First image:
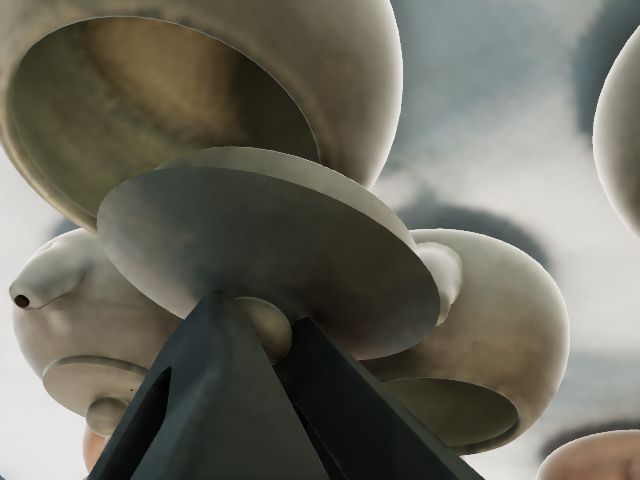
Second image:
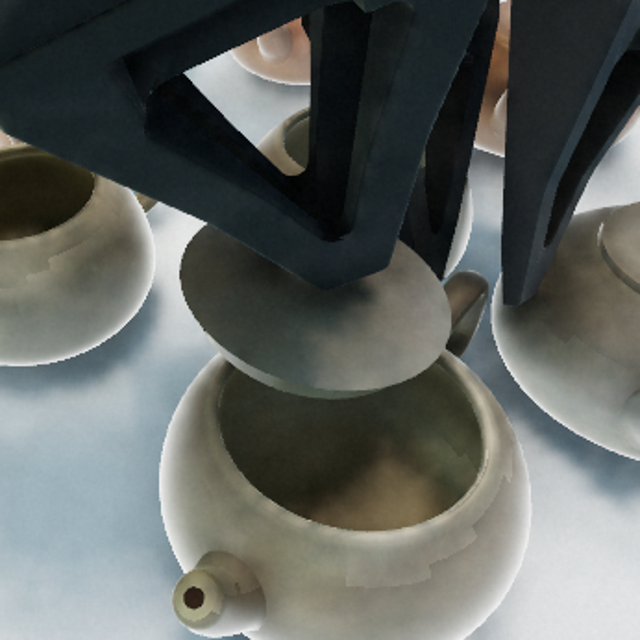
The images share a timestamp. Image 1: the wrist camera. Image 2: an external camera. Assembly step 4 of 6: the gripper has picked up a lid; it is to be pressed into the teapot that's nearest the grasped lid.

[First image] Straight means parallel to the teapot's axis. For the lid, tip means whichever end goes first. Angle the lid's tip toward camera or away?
away

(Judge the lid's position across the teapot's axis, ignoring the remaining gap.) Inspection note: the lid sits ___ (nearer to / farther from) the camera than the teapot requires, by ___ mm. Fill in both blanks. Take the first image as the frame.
Farther from, 3.8 mm

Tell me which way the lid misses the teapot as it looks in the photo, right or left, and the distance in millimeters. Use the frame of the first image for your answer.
Right, 23.1 millimeters

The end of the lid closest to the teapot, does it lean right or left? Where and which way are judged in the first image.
It leans right.
